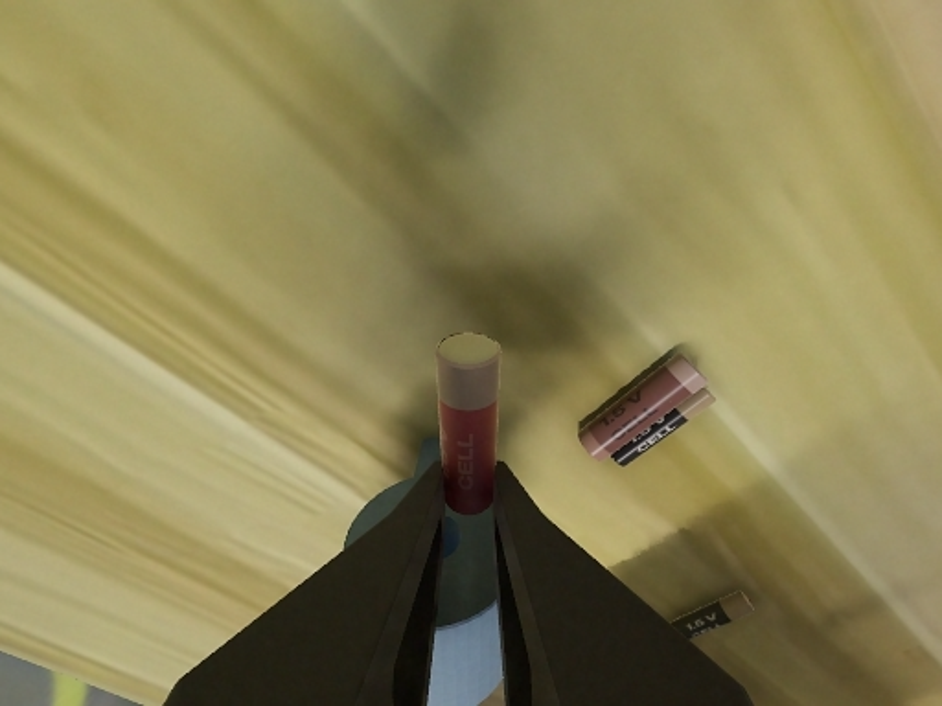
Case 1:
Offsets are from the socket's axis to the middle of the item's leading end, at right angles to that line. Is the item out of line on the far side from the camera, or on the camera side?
On the camera side, 2.8 mm.

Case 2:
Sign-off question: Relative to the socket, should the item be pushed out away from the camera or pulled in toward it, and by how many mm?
Out away from the camera, 2.8 mm

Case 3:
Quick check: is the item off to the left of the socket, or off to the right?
It's off to the right.

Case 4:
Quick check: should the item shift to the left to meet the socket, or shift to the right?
It should shift to the left.

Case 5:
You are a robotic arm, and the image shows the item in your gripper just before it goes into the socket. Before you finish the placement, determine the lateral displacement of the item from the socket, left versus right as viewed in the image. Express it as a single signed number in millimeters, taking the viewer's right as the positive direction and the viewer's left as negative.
+10.8 mm

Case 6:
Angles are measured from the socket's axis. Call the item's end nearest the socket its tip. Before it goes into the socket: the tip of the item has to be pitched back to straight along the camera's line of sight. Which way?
Toward the lens
